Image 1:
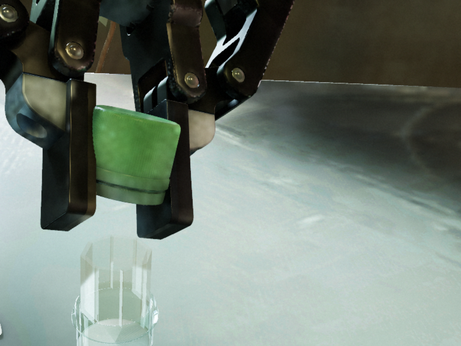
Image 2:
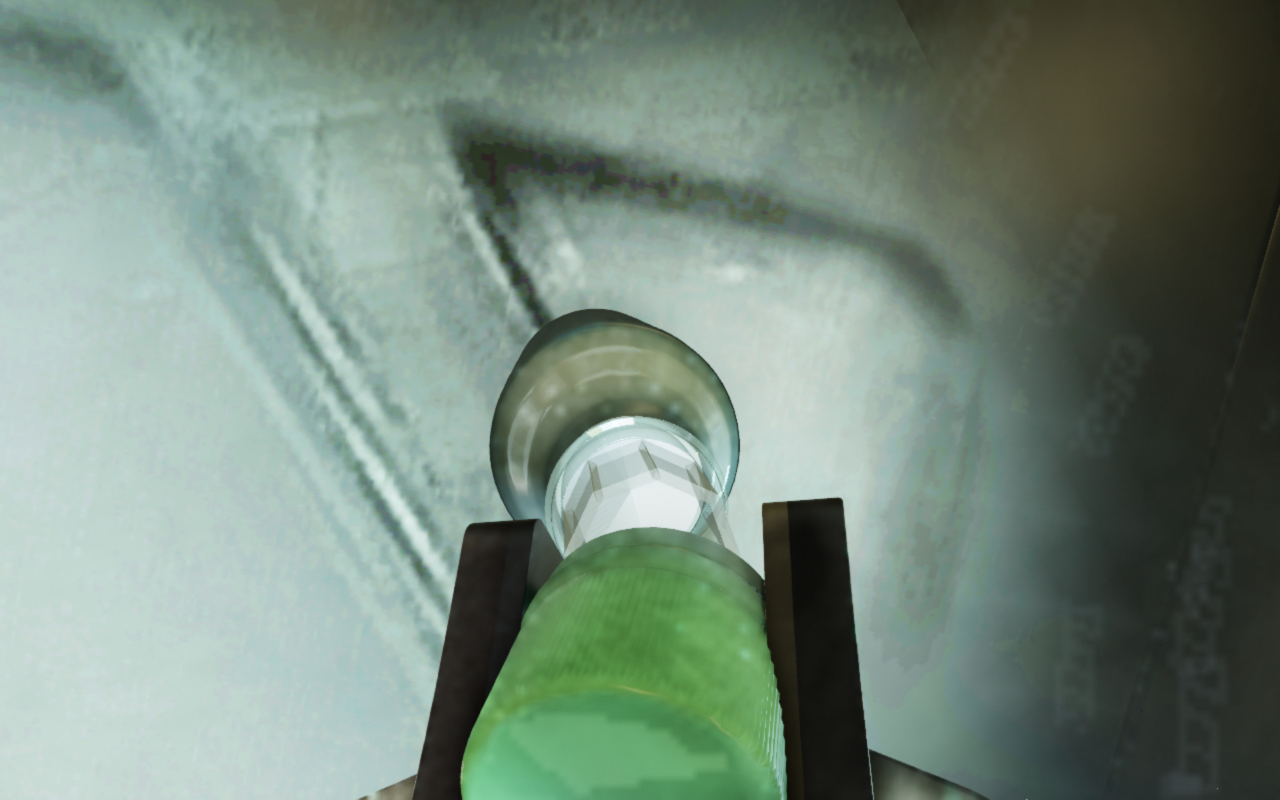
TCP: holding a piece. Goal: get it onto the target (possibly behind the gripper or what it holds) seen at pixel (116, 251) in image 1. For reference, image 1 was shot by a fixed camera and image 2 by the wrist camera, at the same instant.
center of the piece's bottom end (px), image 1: [119, 192]
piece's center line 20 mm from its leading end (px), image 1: [135, 124]
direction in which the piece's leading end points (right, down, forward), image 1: [-0.24, 0.96, 0.11]
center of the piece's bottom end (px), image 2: [660, 638]
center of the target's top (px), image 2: [653, 555]
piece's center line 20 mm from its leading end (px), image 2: [622, 791]
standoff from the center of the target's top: 17.6 mm
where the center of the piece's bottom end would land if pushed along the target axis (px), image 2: [642, 579]
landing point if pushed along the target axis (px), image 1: [118, 246]
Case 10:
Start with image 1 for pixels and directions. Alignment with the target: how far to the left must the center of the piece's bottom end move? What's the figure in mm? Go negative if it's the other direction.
0.6
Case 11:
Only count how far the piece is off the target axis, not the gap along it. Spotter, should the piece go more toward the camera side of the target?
Yes
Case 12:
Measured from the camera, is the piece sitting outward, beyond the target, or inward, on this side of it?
Outward
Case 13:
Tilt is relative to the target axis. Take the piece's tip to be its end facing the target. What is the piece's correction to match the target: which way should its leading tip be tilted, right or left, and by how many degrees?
Right, 11.8 degrees
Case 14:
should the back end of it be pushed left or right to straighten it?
left
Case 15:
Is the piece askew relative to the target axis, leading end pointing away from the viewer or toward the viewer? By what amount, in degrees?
toward, 16.2°
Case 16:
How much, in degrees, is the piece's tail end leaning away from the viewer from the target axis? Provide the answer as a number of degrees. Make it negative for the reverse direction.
16.2
